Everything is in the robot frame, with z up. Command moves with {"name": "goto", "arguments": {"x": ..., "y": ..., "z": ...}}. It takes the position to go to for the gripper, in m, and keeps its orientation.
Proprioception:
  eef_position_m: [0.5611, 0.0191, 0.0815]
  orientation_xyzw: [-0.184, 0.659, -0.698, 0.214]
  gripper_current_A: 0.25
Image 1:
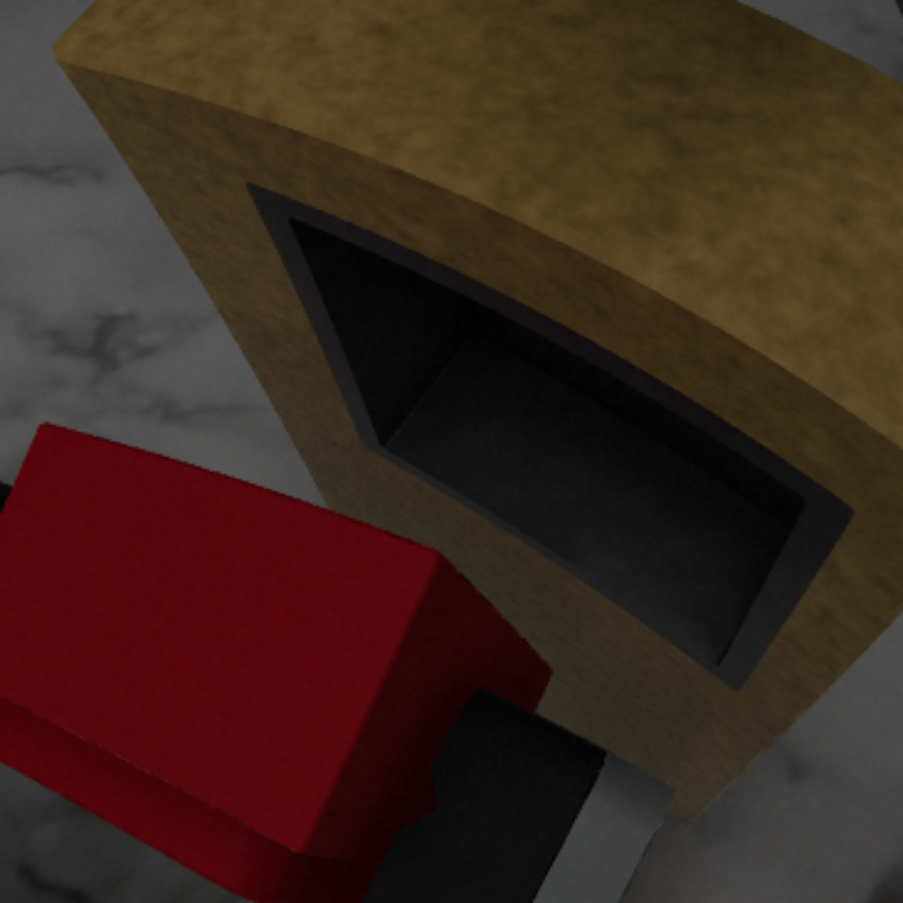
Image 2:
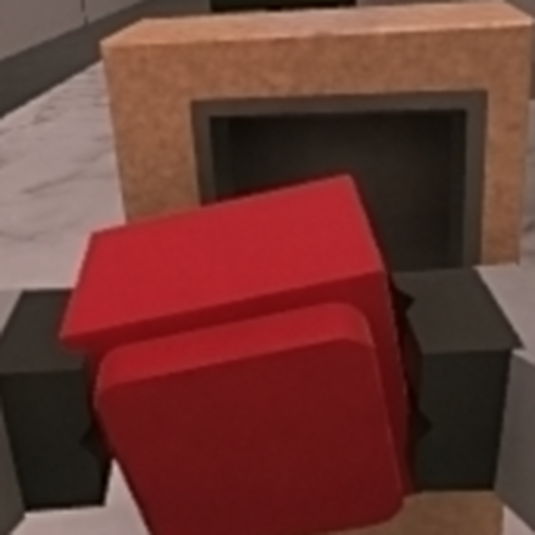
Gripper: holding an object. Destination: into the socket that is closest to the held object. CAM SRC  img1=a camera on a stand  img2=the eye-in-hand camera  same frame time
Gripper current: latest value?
0.25 A

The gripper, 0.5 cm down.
{"name": "goto", "arguments": {"x": 0.5611, "y": 0.0191, "z": 0.0765}}
